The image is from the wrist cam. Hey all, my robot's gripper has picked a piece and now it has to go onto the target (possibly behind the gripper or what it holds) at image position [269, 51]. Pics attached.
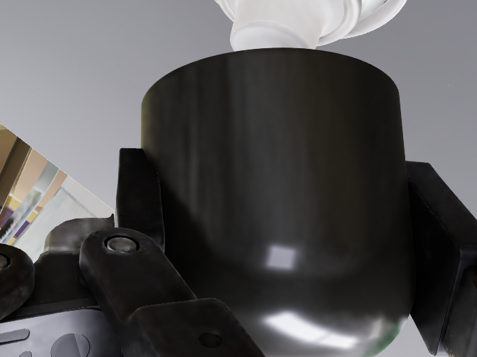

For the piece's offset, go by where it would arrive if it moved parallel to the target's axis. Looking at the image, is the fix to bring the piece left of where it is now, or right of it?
The fix is to bring it left.
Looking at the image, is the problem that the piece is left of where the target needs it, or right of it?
It's right of it.
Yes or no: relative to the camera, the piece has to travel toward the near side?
Yes
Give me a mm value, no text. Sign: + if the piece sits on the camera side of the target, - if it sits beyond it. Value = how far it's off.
-2
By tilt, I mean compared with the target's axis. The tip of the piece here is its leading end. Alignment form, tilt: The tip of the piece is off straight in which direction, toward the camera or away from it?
The tip is off straight by 4° toward the camera.
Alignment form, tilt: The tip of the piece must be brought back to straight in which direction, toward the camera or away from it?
The tip must be brought back 4° away from the camera.
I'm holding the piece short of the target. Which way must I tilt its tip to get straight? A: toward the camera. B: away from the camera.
B
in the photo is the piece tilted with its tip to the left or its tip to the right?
left
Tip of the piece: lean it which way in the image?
Right
